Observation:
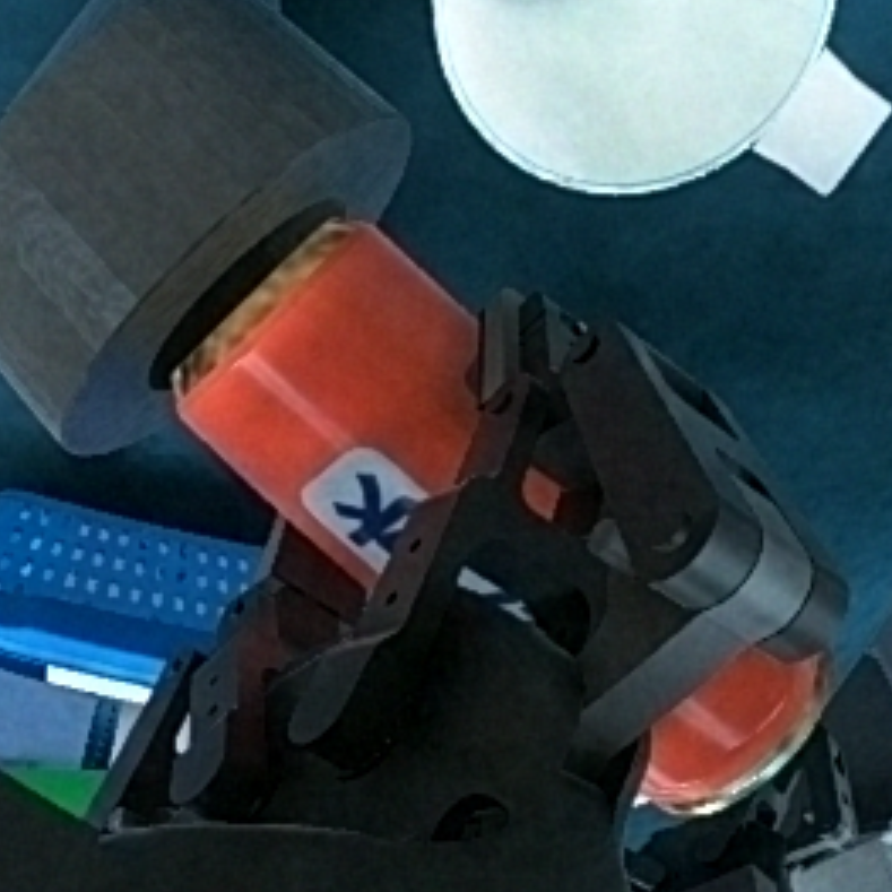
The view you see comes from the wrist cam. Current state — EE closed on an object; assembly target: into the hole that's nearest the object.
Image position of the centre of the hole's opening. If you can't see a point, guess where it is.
(251,298)
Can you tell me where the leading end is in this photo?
(252,297)
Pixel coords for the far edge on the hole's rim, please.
(272,319)
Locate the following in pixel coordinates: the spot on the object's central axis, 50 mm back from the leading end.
(431,464)
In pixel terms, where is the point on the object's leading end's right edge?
(334,214)
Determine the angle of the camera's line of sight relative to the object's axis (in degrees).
88°
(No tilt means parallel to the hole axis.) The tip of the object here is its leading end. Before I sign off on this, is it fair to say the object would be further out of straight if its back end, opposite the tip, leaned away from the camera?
Yes
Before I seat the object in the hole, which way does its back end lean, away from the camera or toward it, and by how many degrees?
Away from the camera, by 13 degrees.
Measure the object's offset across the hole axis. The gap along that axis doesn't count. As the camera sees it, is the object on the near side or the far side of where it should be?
the near side
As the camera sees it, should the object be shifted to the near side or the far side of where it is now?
the far side
